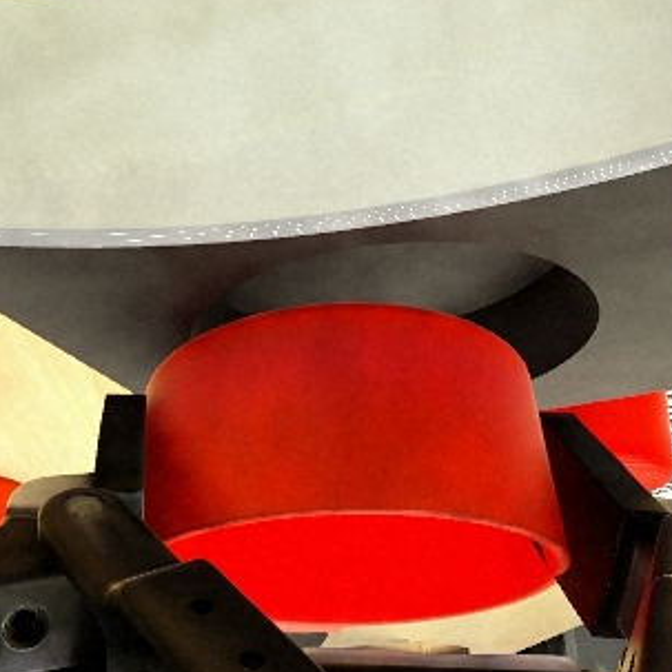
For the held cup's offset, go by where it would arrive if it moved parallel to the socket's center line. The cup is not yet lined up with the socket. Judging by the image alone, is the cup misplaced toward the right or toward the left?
Toward the left

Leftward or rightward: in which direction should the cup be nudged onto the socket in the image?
Rightward

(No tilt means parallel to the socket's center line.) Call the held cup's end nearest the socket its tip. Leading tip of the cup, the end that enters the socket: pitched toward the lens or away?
Away

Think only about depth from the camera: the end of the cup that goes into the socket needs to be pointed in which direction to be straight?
Toward the camera

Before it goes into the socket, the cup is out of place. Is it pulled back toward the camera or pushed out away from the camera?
Pulled back

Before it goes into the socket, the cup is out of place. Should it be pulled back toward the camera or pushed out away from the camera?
Pushed out

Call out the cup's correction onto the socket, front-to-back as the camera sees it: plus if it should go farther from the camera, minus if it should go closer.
+4.0 mm
